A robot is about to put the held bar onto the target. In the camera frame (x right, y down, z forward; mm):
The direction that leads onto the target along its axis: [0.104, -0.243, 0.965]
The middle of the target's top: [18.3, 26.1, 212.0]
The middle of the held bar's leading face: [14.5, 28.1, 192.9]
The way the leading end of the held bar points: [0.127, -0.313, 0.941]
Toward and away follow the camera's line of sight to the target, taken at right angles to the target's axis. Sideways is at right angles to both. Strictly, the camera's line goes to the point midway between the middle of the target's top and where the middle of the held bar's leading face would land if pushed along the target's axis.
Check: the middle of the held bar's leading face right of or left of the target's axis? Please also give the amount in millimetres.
Left, 2.0 mm

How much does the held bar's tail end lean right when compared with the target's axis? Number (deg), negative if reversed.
-1

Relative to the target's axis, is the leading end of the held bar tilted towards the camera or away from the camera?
Towards

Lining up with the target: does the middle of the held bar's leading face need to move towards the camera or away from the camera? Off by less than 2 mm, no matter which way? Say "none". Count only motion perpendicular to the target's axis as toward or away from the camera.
Away
